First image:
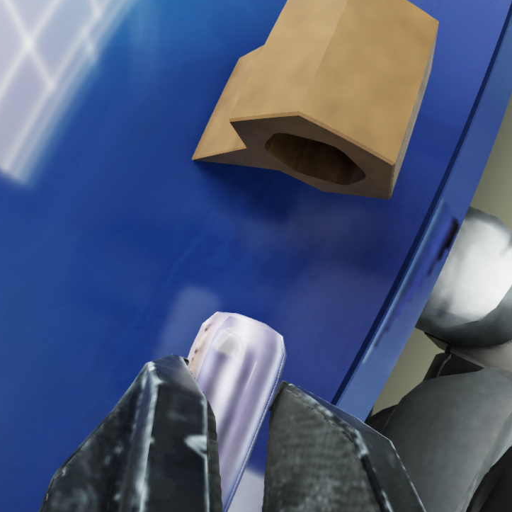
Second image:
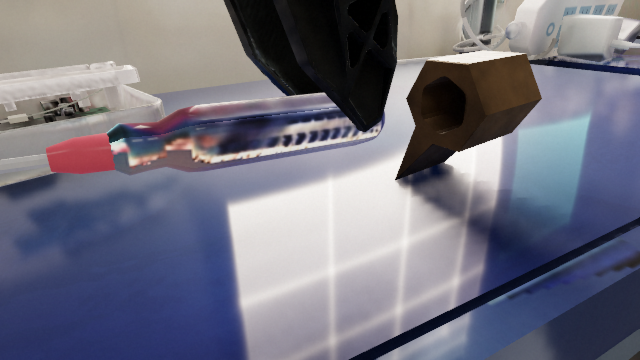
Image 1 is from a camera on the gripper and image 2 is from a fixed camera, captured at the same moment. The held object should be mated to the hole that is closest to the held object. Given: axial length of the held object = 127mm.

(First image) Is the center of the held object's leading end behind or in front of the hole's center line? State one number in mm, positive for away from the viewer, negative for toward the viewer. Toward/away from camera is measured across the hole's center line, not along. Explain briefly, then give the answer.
The first image: leading end at (251, 319), hole at (313, 160)
The second image: leading end at (374, 115), hole at (441, 105)
Let g be the gap along the axis, d the offset away from the first image's camera, and s the offset to the right in the first image
s ≈ -0.1 mm
In the first image it looks 30.7 mm out along the axis: 0.94 g + 0.35 d = 30.7
In the second image it looks -2.6 mm across the axis (down is positive): 0.99 d + 0.12 s = -2.6
Solving: g = 33.6 mm, d = -2.6 mm
Final answer: -2.6
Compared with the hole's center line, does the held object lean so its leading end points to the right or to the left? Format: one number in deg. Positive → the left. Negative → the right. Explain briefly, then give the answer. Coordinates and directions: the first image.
Leading end at (251, 319)
10 mm back along its center line: (232, 369)
If it were straight, that would be at (232, 368)
The difference has a component of 0.4 px to the right
At about 5.36 px/mm, that's 0.4 / 5.36 = 0.1 mm
Its tail end leans asin(0.1 / 10) = 1° that way, so its leading end points to the left
Final answer: 1
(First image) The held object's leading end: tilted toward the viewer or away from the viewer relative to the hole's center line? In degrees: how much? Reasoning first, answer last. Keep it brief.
Leading end at (251, 319)
10 mm back along its center line: (232, 369)
If it were straight, that would be at (232, 368)
The difference has a component of 0.7 px toward the viewer
At about 0.91 px/mm, that's 0.7 / 0.91 = 0.8 mm
Its tail end leans asin(0.8 / 10) = 5° that way, so its leading end points away from the viewer
Final answer: 5° away
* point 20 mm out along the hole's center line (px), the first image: (278, 252)
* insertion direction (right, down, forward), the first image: [0.36, -0.93, -0.04]
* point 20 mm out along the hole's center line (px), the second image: (404, 115)
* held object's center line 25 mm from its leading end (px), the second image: (310, 124)
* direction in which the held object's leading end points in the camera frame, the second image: [0.83, -0.20, 0.52]
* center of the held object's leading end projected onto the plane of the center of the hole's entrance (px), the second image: (440, 99)
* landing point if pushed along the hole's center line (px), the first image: (315, 156)
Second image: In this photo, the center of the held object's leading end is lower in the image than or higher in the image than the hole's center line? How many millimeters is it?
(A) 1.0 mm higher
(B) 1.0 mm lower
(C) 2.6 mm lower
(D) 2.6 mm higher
D
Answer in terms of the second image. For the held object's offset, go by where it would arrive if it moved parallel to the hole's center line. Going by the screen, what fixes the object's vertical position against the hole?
Bring it lower
